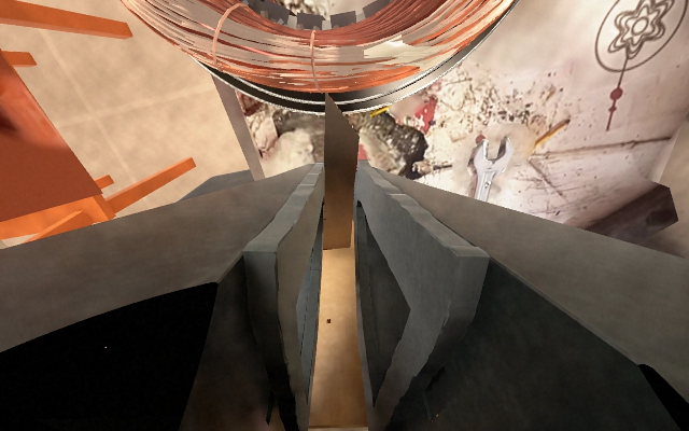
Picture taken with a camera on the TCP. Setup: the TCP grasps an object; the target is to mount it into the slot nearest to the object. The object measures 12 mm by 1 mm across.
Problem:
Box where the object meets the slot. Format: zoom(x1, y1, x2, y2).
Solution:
zoom(270, 160, 390, 280)
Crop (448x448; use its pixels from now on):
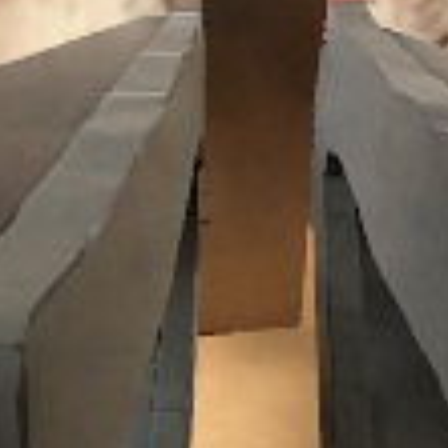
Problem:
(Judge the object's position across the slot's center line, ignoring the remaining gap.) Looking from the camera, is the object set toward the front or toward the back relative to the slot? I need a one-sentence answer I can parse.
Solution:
It is set toward the front.
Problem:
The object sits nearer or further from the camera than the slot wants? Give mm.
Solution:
Nearer, 3.9 mm.
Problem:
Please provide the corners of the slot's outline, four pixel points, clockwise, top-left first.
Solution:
(177, 325), (286, 313), (286, 328), (176, 339)
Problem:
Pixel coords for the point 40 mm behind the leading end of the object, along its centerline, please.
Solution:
(254, 51)
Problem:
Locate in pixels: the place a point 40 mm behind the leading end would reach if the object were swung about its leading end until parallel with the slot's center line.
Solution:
(156, 39)
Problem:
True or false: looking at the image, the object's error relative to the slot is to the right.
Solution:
True
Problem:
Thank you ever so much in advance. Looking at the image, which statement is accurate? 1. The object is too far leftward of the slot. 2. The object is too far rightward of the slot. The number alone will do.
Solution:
2
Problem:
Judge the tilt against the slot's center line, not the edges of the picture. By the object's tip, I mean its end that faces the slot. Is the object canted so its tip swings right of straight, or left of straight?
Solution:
Left
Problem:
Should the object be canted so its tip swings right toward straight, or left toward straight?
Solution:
Right
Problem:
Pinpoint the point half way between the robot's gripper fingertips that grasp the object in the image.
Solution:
(260, 79)
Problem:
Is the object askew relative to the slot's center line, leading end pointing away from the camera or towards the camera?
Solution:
away
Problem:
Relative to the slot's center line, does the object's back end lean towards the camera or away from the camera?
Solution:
towards
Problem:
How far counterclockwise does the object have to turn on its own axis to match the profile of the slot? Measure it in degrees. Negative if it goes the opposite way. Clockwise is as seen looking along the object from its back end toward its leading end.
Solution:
-4
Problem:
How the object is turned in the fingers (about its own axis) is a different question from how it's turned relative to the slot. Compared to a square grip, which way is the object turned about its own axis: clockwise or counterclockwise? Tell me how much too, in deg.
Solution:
counterclockwise, 3°
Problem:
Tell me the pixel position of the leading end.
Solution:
(246, 326)
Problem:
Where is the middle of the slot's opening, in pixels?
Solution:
(231, 326)
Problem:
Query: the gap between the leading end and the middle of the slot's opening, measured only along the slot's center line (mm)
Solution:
4.0 mm
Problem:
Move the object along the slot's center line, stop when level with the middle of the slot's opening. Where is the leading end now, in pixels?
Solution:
(253, 346)
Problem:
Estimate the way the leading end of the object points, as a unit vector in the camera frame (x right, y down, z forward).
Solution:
[-0.04, 0.66, 0.75]
